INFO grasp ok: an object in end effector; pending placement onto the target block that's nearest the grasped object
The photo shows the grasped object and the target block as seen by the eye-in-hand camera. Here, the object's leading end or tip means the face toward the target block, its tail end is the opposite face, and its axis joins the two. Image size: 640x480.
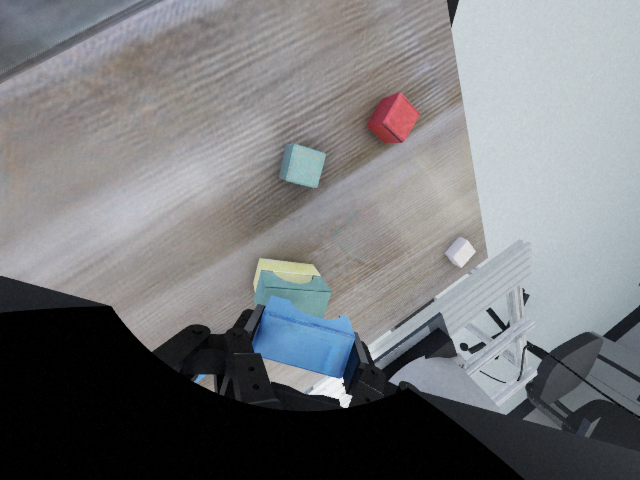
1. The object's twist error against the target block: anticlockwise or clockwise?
The twist error is clockwise.

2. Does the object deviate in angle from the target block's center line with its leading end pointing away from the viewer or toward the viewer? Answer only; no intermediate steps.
Away

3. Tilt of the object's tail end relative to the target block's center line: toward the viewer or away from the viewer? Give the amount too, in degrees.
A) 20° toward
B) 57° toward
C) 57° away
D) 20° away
A
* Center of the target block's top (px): [295, 304]
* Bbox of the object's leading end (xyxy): [259, 294, 348, 353]
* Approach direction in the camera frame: [-0.32, -0.34, 0.88]
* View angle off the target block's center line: 38°
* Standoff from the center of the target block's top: 26.8 mm
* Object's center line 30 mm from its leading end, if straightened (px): [316, 355]
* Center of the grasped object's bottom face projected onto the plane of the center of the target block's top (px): [296, 304]
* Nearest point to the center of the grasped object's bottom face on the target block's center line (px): [304, 325]
